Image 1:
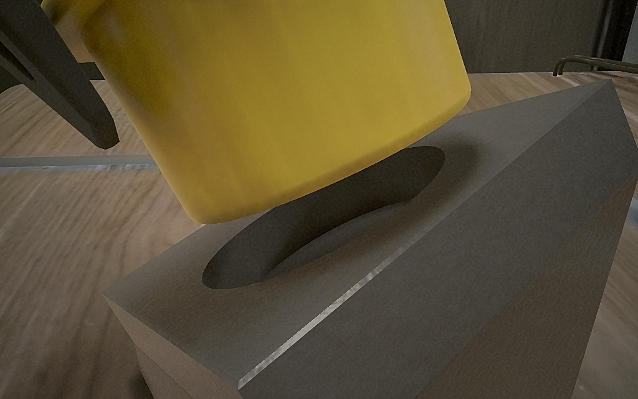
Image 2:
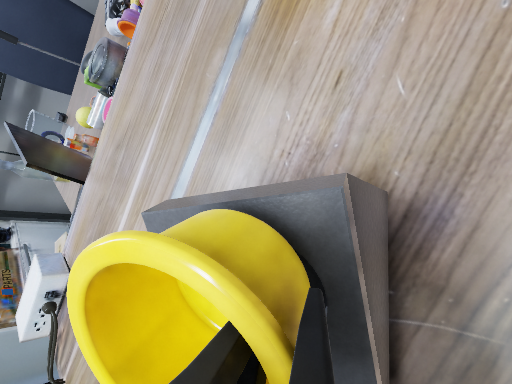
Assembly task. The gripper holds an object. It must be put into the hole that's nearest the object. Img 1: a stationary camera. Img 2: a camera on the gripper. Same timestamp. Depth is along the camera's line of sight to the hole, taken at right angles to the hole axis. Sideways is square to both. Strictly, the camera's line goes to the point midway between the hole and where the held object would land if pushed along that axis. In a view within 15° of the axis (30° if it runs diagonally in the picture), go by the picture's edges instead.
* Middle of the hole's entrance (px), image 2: (256, 295)
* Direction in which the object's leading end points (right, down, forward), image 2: [0.40, -0.31, 0.86]
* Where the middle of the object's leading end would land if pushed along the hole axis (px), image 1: (357, 210)
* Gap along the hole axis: 14 mm
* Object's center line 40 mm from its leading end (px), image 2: (179, 349)
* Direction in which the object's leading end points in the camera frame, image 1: [0.41, 0.89, 0.20]
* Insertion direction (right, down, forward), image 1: [0.46, 0.86, 0.22]
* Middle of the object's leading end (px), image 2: (237, 278)

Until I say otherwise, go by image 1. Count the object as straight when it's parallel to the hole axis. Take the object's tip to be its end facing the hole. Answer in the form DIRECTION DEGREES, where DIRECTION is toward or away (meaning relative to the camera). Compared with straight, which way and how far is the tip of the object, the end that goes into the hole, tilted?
toward 2

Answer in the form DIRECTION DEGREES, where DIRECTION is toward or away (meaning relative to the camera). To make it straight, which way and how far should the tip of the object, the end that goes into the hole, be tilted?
away 2
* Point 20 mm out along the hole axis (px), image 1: (283, 143)

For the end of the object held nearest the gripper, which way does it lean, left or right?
right
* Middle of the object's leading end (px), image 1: (330, 157)
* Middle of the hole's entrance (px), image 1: (319, 210)
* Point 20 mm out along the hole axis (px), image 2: (240, 323)

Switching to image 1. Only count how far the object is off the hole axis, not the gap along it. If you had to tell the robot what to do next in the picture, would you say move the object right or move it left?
I'd say move it left.
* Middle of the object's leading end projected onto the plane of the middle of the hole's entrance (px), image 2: (248, 261)

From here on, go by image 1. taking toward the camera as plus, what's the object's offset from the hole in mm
+17 mm

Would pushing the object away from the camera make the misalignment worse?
No

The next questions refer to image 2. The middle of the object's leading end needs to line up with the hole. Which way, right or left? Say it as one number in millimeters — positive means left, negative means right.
-12
